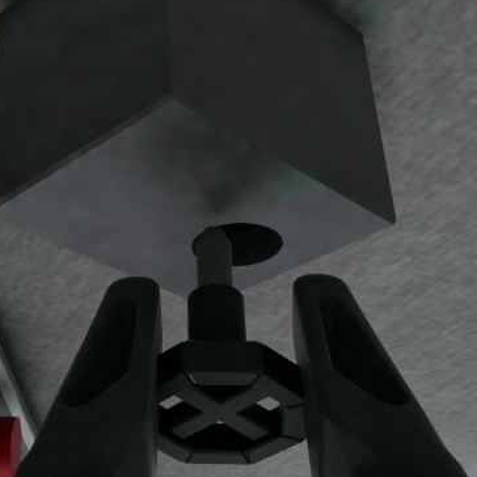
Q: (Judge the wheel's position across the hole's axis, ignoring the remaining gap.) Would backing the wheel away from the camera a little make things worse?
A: No
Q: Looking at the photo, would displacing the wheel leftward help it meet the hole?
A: No
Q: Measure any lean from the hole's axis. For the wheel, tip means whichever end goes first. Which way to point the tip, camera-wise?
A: Toward the camera.
